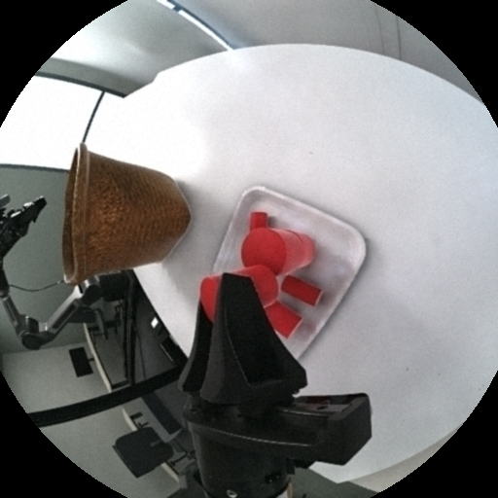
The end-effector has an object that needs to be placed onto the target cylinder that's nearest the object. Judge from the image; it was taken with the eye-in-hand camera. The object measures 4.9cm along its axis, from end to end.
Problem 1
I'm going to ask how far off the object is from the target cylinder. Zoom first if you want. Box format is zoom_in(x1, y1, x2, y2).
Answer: zoom_in(140, 200, 340, 400)
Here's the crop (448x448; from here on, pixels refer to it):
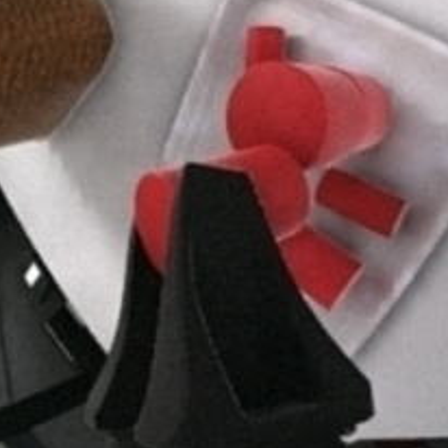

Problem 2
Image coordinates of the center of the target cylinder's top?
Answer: [272, 119]

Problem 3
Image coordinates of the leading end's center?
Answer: [274, 190]

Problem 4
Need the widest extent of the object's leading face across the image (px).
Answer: 94

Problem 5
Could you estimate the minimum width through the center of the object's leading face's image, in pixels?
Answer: 64

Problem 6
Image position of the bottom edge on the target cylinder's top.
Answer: [284, 178]

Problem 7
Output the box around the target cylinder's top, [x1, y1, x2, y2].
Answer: [225, 60, 326, 178]

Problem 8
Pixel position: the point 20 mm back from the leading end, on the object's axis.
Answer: [233, 205]

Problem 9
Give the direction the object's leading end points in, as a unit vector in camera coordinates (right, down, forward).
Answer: [0.74, -0.12, 0.67]

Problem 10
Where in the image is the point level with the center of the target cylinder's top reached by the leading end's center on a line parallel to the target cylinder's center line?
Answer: [281, 188]

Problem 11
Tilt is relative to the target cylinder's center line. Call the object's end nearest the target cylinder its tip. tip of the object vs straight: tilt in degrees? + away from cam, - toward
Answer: -15°

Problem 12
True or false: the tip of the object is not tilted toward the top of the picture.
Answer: False

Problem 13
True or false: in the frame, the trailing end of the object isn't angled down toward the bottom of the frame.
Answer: False
